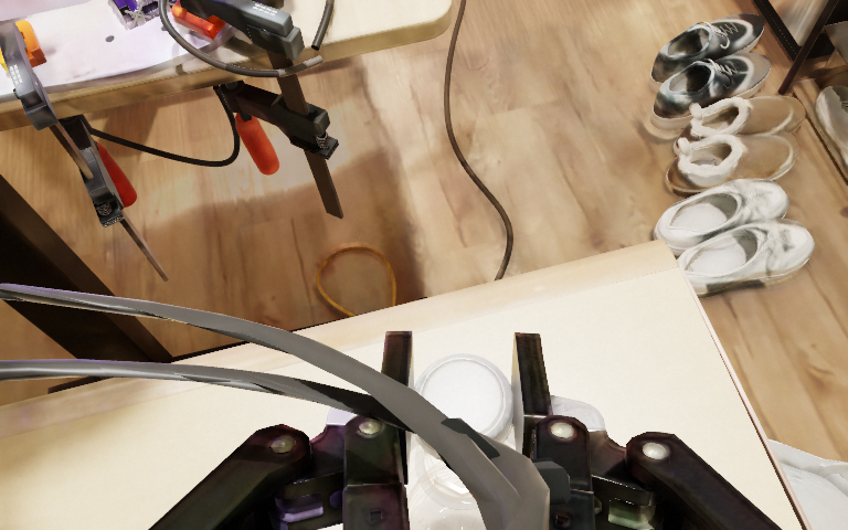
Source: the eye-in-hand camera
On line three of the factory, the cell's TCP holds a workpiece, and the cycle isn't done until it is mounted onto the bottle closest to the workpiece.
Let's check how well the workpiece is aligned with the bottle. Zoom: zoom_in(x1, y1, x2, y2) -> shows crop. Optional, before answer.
zoom_in(360, 300, 590, 530)
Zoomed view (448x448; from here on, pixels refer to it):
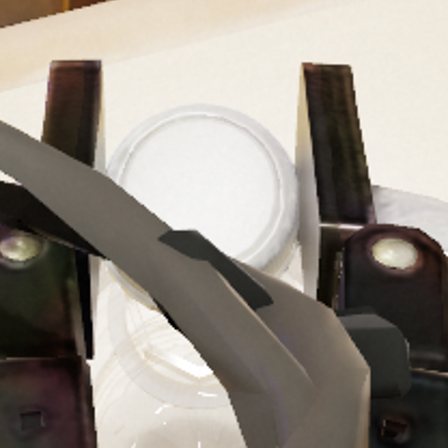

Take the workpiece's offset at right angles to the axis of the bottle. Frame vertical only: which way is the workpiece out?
Toward the top

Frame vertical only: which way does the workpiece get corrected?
Toward the bottom
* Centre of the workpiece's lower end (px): (198, 214)
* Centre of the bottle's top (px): (202, 296)
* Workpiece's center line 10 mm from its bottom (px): (199, 194)
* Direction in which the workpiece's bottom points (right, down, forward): [0.03, 0.45, 0.89]
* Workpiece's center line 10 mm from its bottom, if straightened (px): (197, 193)
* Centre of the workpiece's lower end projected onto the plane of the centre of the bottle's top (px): (199, 270)
